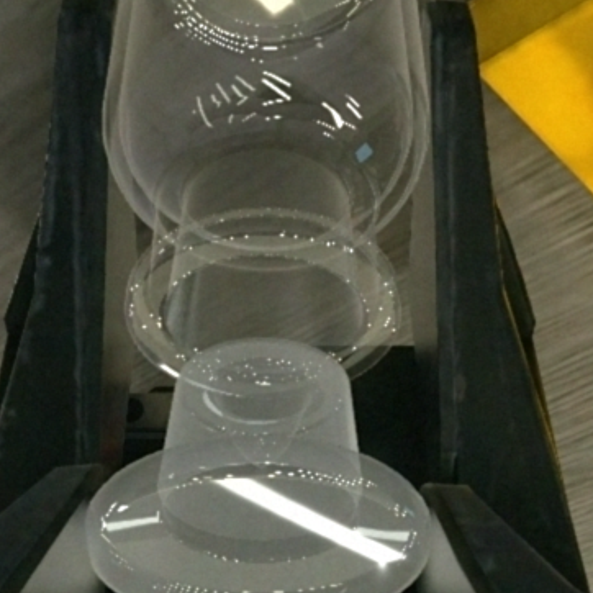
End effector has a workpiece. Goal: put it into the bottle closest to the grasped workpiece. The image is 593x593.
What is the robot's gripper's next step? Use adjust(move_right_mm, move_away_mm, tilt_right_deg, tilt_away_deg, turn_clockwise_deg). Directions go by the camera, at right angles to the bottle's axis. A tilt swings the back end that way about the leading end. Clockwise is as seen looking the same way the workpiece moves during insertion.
adjust(0.0, -8.4, 1, 0, 0)

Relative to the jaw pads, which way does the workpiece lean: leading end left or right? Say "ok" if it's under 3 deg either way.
ok

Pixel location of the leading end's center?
(263, 390)

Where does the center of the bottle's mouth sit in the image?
(263, 323)

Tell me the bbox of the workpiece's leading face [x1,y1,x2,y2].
[175, 336, 350, 438]

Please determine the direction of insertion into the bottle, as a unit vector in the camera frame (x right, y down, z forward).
[-0.03, -0.75, 0.66]

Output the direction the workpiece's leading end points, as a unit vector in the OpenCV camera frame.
[-0.02, -0.74, 0.67]

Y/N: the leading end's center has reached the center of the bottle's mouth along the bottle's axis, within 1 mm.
No

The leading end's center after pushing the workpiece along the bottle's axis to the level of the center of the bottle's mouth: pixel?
(263, 364)
